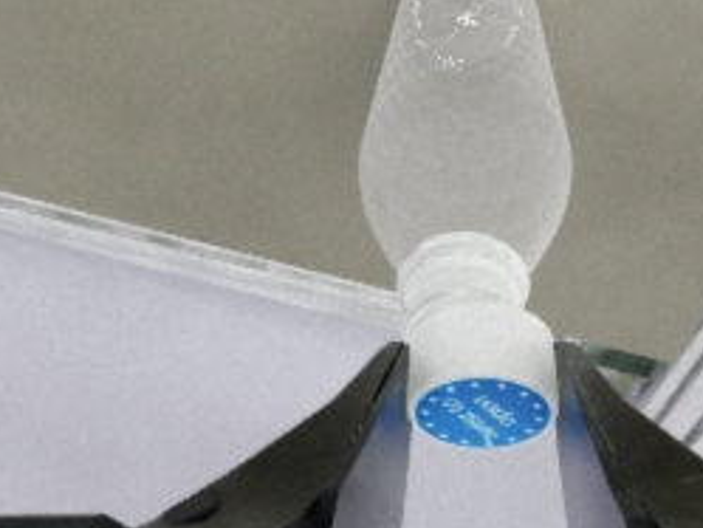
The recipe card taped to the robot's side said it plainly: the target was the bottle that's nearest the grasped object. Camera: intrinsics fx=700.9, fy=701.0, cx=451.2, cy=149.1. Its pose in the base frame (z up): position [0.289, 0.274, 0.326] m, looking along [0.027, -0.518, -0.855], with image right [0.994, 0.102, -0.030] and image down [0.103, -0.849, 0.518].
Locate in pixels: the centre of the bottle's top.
[461, 347]
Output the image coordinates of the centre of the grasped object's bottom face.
[481, 346]
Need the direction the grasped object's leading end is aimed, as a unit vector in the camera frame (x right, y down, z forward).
[0.02, -0.65, 0.76]
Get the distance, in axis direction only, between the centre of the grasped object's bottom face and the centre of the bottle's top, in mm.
4.7
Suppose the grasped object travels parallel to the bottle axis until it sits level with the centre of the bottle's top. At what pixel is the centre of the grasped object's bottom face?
[481, 330]
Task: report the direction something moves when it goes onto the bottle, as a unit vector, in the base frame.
[0.00, 0.00, -1.00]
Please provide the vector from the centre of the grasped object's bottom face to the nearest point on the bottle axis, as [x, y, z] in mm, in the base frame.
[-3.7, -5.9, 0.0]
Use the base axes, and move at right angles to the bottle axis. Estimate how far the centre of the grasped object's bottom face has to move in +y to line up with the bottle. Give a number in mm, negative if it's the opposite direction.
-5.9
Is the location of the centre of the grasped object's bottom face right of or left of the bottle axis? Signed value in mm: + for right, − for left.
4.3
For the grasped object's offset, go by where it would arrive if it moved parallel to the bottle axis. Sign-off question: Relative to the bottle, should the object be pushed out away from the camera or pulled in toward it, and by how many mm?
Out away from the camera, 5.5 mm
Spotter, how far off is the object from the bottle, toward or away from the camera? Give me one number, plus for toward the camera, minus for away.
+5.5 mm
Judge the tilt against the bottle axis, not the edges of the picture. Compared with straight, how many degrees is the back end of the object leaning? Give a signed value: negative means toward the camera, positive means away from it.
+9°
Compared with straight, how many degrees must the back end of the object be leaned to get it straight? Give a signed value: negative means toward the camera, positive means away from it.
-9°
